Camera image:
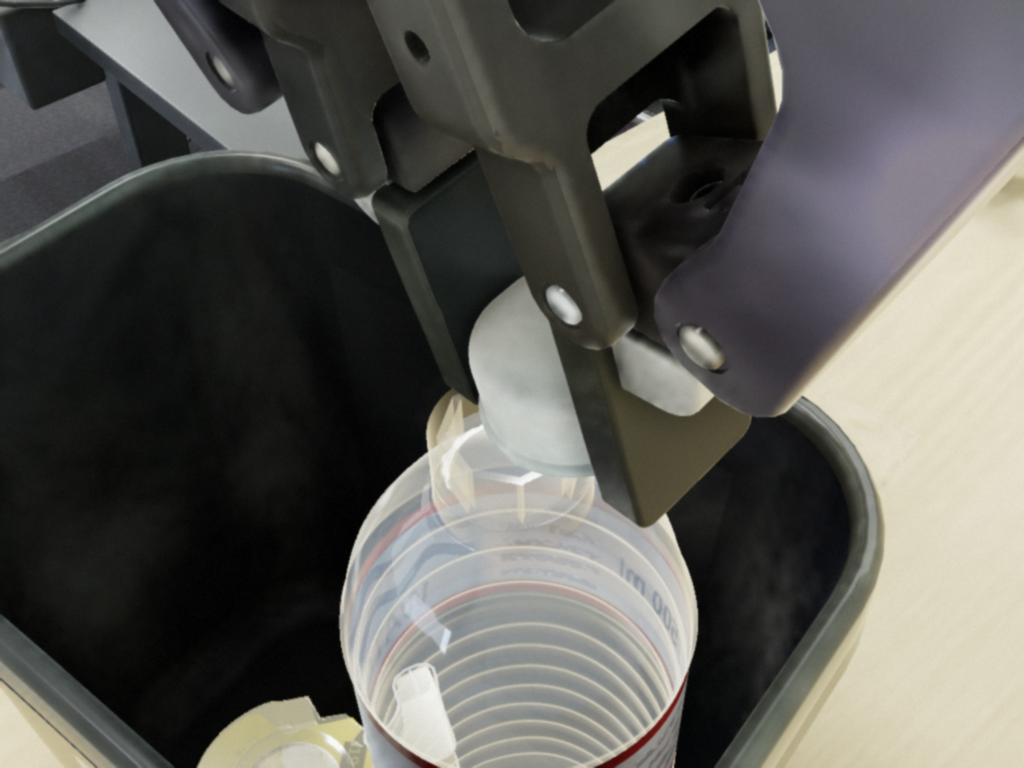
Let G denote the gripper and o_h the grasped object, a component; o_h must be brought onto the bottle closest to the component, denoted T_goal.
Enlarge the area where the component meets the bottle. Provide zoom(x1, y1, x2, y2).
zoom(300, 180, 830, 710)
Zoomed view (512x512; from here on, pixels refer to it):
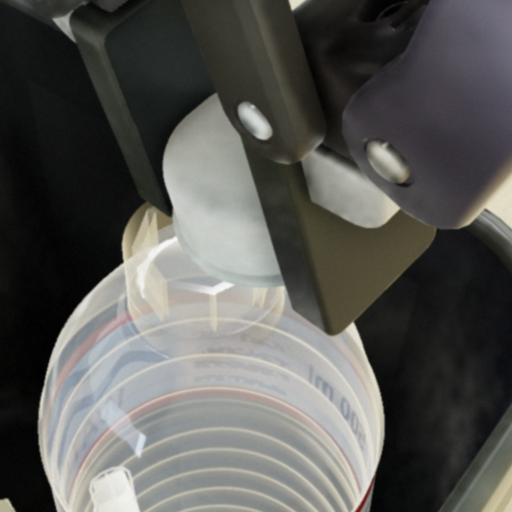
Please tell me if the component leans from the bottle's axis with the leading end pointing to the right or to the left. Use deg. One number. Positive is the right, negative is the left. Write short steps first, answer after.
Leading end at [276, 203]
10 mm back along its center line: [262, 155]
If it were straight, that would be at [277, 151]
The difference has a component of 14.9 px to the left
At about 7.53 px/mm, that's 14.9 / 7.53 = 2.0 mm
Its top leans asin(2.0 / 10) = 12° that way, so its leading end points to the right
=> 12
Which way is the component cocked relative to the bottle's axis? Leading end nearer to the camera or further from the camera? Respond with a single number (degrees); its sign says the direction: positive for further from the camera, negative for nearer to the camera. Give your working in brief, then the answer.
If it were straight, the component would be seen about 44° from end-on
It's seen about 42° from end-on
Its top leans 44 - 42 = 2° nearer to the camera, so its leading end points further from the camera
=> 2
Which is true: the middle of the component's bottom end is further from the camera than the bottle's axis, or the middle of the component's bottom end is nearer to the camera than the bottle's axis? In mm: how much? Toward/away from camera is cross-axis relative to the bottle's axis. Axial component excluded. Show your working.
Leading end at [276, 203], bottle at [203, 239]
Gap along the axis ≈ 15.9 mm
Pushed straight on, it lands at [274, 276]
Its miss has a component of 37.9 px nearer to the camera
Scale that way ≈ 4.97 px/mm
Offset = 37.9 / 4.97 = 7.6 mm
=> nearer, 7.6 mm
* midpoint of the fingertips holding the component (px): [282, 218]
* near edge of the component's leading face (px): [280, 287]
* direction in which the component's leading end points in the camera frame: [0.22, 0.64, 0.73]
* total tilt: 12 degrees
